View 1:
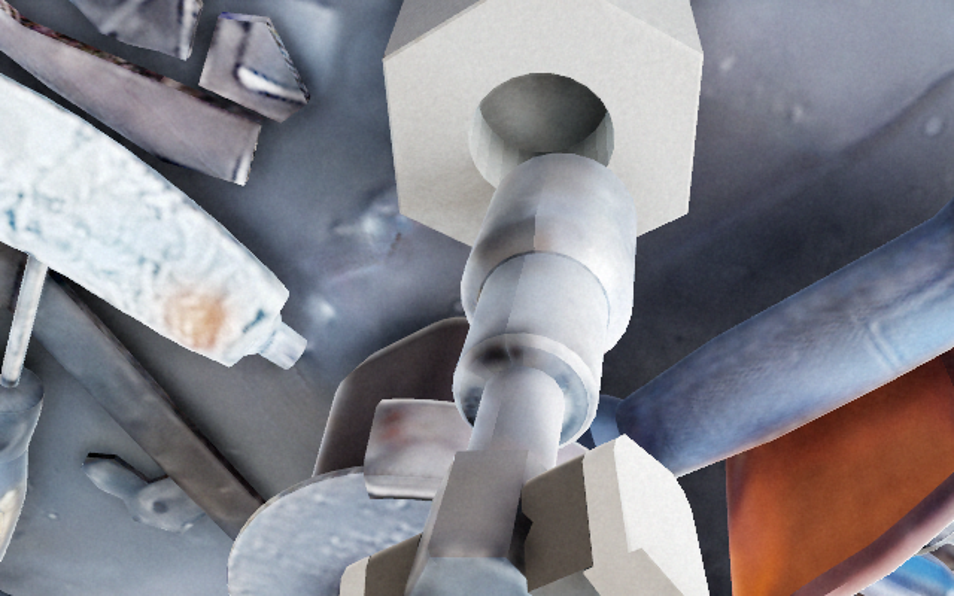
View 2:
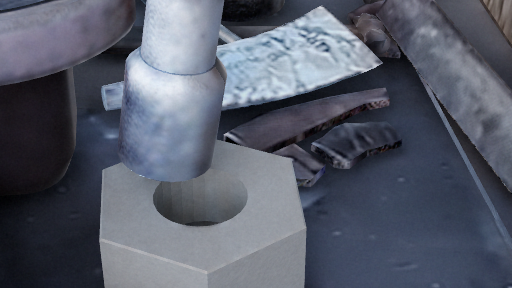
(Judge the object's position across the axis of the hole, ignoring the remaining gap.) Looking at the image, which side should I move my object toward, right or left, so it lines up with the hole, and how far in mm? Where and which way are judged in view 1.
Left, 5.3 mm
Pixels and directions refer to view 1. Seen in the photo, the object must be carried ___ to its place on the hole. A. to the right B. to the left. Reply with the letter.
B
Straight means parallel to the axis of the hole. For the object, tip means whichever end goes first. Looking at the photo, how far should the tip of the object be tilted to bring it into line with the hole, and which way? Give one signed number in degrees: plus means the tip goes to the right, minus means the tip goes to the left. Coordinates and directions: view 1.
-5°
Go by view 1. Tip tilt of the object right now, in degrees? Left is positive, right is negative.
-5°
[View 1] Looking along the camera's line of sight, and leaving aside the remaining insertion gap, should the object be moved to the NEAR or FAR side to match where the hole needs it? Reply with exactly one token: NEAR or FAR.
NEAR
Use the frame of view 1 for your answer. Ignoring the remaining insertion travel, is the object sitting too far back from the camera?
Yes.
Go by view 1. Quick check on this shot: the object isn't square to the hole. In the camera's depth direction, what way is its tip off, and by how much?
Away from the camera, 7°
